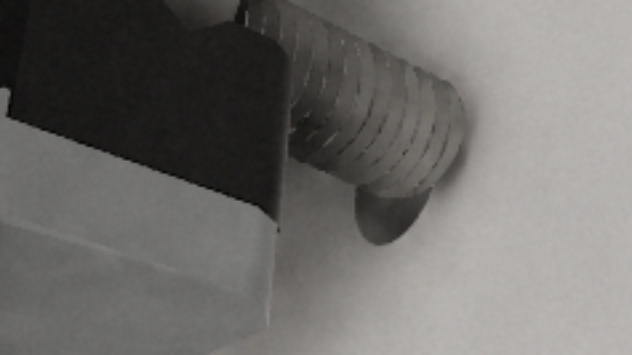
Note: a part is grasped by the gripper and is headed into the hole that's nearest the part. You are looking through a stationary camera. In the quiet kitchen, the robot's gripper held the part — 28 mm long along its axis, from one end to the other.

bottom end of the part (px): [415, 140]
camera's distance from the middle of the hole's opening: 15.6 cm
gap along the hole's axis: 2.2 mm
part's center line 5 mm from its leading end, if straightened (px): [349, 117]
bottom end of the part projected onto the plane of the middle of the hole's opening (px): [443, 149]

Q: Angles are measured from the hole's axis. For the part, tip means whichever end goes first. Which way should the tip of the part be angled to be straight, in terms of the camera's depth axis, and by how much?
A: Toward the camera, 9°

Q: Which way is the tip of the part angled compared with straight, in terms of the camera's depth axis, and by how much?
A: Away from the camera, 9°

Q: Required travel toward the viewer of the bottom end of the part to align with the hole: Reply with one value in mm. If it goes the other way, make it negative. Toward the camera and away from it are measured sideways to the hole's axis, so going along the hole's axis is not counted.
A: -4.4

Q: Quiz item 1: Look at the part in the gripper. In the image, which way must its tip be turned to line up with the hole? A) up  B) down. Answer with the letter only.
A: A

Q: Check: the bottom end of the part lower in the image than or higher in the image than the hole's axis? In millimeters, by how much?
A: higher, 2.5 mm

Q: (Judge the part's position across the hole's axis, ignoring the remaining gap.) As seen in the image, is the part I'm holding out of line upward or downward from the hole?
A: upward
